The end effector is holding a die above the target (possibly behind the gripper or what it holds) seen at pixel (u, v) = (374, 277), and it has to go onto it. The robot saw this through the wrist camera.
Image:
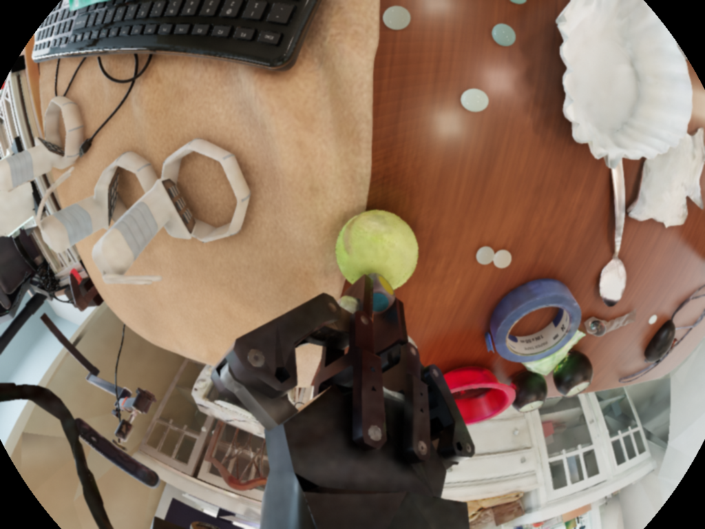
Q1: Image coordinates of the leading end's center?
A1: (374,285)
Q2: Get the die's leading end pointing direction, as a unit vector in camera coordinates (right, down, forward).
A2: [0.02, -0.50, 0.87]
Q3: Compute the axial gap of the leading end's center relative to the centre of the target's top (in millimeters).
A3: 3.1 mm
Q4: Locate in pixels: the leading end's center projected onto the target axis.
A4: (374,279)
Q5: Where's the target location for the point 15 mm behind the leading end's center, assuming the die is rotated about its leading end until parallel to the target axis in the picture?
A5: (372,300)
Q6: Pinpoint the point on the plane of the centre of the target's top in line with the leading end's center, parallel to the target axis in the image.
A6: (374,282)
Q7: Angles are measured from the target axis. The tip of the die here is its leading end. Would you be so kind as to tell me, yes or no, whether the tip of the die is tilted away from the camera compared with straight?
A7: Yes
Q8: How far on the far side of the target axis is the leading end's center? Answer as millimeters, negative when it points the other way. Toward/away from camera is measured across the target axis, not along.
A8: 4.7
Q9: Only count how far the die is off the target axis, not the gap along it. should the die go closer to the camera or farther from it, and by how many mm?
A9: closer to the camera, 4.7 mm
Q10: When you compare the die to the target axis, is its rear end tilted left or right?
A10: Right
